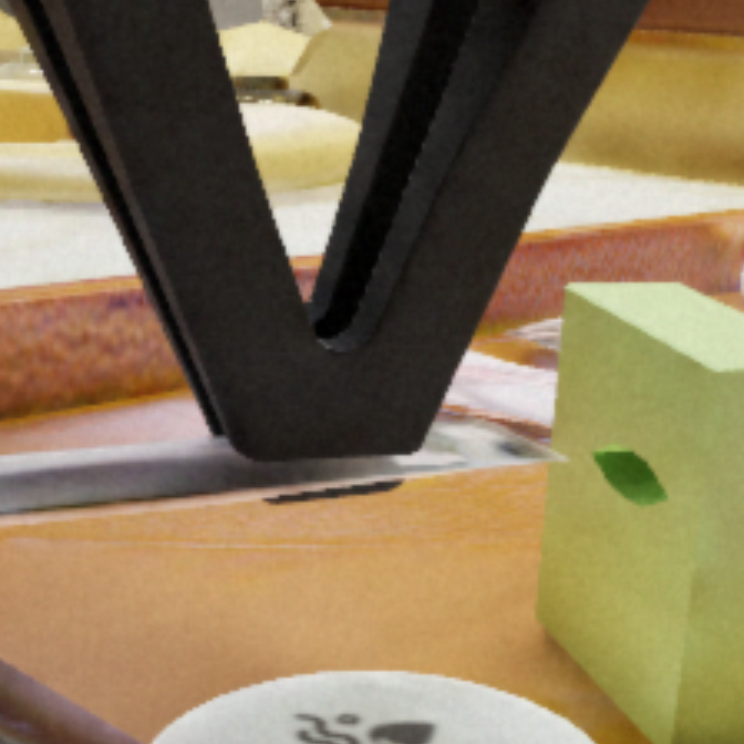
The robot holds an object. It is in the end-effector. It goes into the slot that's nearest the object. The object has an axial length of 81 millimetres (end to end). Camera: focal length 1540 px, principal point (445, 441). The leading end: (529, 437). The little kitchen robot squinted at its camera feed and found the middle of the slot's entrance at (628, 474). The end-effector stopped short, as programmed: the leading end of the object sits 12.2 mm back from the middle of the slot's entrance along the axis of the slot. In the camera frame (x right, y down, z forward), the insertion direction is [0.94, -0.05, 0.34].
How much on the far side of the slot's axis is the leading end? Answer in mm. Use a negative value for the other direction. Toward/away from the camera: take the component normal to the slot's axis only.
-3.0
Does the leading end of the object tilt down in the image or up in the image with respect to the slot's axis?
up
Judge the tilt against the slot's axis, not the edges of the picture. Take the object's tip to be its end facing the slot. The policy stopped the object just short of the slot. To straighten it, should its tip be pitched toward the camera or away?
Its tip should be pitched toward the camera.
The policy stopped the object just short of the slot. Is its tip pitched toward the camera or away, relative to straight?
Its tip is pitched away from the camera.
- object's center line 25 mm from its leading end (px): (296, 460)
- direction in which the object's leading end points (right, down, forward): [0.90, -0.09, 0.44]
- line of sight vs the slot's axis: 63°
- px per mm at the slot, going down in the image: 9.5
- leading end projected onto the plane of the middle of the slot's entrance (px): (638, 432)
